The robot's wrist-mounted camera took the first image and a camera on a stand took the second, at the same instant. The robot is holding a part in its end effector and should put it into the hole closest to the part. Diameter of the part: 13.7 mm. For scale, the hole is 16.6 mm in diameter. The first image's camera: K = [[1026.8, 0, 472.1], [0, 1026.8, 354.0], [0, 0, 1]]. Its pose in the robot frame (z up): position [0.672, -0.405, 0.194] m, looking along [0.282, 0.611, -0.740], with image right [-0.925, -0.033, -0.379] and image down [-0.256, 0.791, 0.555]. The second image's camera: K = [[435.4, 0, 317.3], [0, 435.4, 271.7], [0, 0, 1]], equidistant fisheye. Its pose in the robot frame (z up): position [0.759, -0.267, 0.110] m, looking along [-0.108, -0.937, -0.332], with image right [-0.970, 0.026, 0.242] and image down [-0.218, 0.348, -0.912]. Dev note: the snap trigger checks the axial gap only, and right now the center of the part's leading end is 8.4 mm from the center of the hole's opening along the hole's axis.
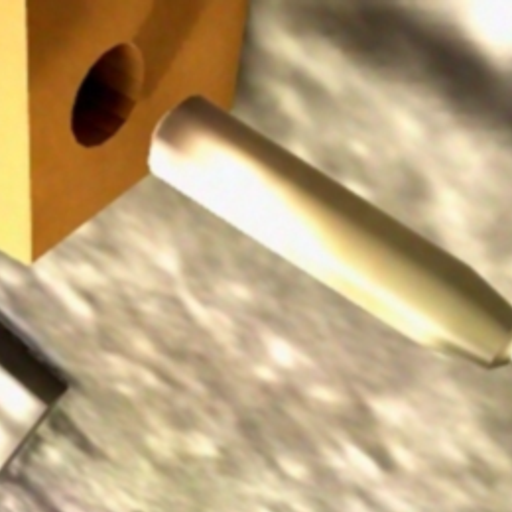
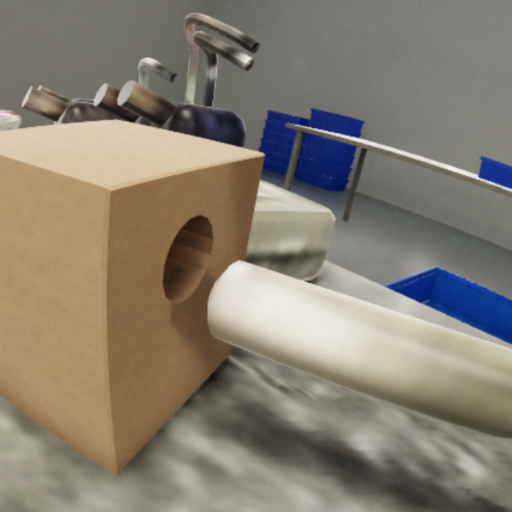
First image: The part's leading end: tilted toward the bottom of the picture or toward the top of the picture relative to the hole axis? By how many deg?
up, 4 deg
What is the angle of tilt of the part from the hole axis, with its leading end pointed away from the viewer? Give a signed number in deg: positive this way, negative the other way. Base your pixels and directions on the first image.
0
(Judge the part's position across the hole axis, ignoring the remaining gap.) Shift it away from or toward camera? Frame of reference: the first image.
Toward
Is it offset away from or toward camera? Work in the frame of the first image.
Away
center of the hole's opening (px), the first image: (109, 96)
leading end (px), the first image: (168, 128)
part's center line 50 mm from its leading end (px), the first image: (444, 305)
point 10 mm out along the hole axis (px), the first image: (166, 127)
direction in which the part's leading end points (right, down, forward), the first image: [-0.84, -0.54, 0.07]
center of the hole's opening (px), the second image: (189, 259)
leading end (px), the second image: (220, 295)
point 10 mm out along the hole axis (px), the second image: (237, 277)
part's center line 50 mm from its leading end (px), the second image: (507, 394)
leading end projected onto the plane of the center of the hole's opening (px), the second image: (179, 280)
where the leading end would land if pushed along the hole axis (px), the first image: (121, 102)
